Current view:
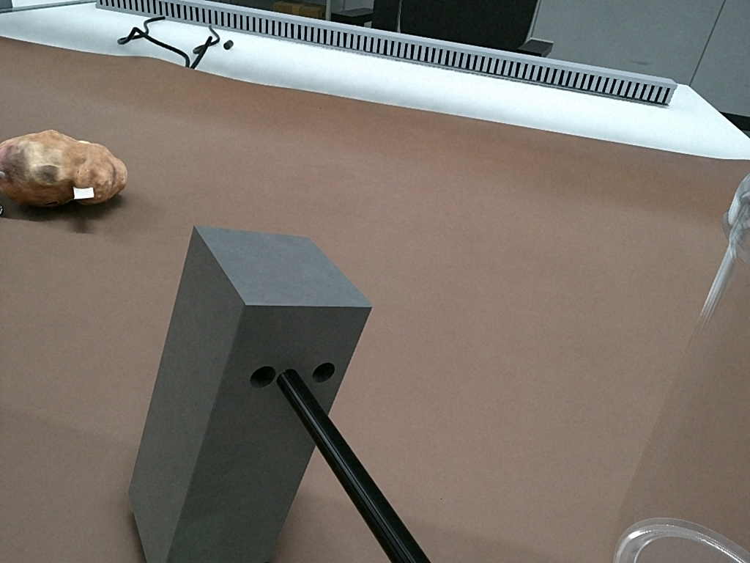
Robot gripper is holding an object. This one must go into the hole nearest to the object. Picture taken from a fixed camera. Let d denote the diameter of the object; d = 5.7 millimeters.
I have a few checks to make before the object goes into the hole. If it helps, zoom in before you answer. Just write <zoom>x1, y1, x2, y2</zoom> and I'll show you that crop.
<zoom>190, 330, 320, 460</zoom>
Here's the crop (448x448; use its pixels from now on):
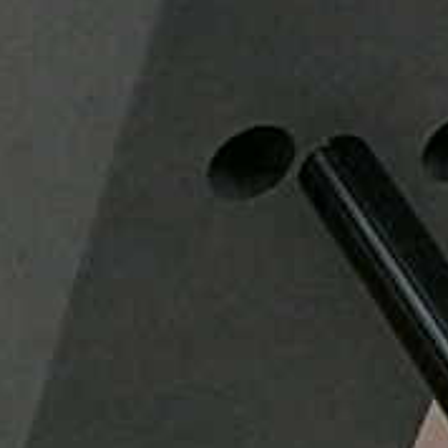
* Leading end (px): [335, 168]
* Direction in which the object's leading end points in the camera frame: [-0.51, -0.47, 0.72]
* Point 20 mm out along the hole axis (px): [363, 351]
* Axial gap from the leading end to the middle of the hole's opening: 6.0 mm
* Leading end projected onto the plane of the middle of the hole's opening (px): [302, 116]
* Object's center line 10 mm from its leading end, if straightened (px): [394, 260]
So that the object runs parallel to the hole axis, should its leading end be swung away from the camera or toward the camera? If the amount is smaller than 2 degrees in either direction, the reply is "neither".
Toward
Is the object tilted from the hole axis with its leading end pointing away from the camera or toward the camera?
Away
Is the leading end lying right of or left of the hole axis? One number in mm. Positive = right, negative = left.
4.9
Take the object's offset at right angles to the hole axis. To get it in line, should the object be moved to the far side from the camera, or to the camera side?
To the far side from the camera, 1.4 mm.
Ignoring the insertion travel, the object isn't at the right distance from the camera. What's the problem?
It's too close to the camera.
